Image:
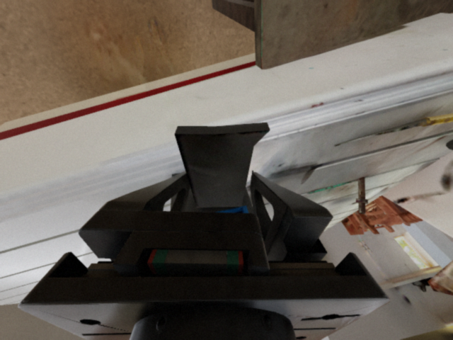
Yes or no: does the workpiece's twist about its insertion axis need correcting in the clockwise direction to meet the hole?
No
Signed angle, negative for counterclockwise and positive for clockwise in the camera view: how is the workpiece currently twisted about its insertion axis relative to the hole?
11°
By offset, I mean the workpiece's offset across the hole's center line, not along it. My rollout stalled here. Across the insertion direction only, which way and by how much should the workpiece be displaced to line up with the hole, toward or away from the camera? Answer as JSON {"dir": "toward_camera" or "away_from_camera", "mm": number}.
{"dir": "toward_camera", "mm": 15}
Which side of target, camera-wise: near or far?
Far.
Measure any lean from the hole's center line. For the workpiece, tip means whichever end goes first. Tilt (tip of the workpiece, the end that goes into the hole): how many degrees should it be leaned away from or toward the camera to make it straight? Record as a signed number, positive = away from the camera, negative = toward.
4°
